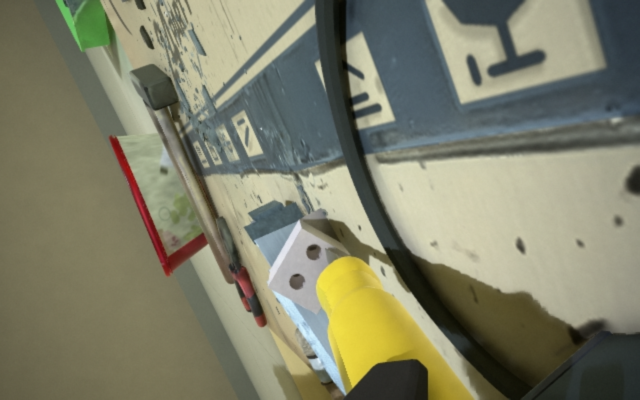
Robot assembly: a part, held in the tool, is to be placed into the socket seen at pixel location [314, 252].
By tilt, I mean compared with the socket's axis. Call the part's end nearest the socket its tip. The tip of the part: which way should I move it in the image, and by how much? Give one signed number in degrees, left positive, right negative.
-4°
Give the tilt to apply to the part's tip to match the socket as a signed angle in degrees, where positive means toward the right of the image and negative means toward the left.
+4°
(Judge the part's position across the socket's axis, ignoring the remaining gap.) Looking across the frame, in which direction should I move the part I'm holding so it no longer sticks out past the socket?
To the left.
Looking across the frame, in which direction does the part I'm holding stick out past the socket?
To the right.
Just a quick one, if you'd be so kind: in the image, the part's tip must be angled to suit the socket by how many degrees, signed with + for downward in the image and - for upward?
+7°
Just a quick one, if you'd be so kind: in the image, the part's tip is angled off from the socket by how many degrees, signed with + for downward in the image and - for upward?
-7°
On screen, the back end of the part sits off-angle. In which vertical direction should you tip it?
Up
